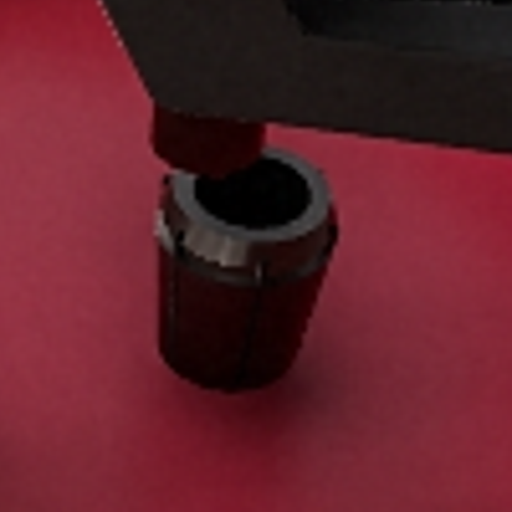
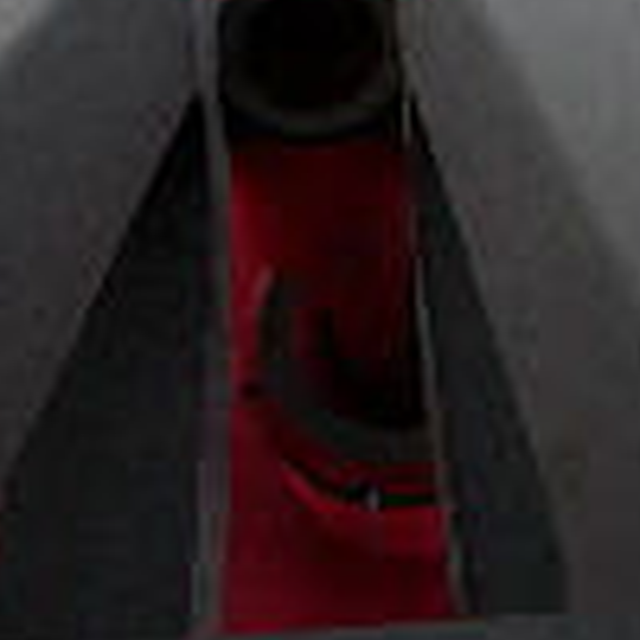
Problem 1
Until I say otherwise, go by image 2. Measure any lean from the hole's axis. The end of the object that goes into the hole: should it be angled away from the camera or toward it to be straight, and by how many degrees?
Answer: Away from the camera, 3°
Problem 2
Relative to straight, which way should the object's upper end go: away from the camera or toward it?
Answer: Its upper end should go toward the camera.
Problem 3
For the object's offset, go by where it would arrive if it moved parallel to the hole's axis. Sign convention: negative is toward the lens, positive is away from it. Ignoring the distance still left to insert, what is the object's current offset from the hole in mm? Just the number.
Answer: 4.5
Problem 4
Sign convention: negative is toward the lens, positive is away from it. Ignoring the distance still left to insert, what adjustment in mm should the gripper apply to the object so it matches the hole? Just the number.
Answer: -4.5
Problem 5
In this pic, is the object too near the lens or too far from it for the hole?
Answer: Too far
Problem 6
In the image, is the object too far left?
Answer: Yes
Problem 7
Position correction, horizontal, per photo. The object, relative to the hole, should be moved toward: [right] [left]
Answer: Right
